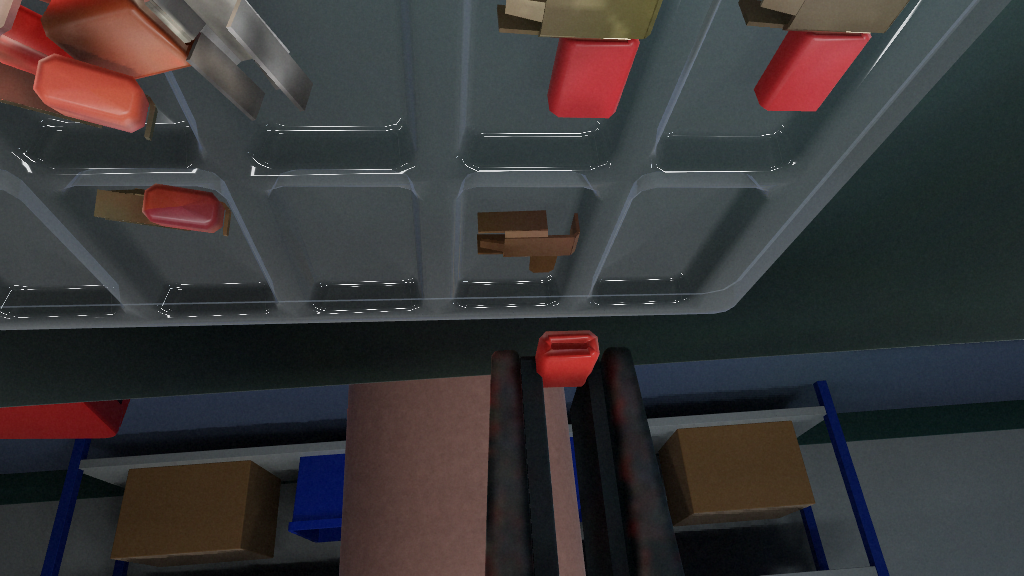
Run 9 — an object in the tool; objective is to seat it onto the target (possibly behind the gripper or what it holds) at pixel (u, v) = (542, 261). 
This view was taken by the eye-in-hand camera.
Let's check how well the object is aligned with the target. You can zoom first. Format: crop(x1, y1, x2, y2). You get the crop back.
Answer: crop(420, 180, 670, 430)
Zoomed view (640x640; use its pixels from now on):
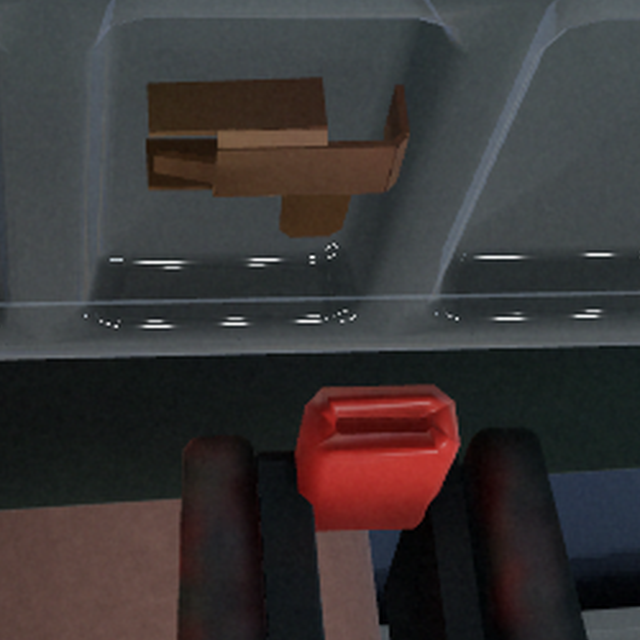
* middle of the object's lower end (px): [366, 425]
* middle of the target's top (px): [314, 207]
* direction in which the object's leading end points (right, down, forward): [-0.05, -0.88, 0.47]
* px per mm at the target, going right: 15.4
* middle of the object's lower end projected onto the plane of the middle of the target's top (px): [333, 153]
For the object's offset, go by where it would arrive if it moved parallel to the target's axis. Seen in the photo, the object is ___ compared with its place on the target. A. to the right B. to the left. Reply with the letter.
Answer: A
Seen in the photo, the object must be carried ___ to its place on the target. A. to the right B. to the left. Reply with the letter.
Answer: B
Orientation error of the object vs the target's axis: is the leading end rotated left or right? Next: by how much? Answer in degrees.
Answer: 1 deg right
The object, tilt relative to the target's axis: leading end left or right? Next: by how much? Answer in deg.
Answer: 1 deg right
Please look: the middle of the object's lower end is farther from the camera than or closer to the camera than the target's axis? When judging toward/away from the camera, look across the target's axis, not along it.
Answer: closer
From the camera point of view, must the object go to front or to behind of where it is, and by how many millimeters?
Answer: To behind, 6.3 mm
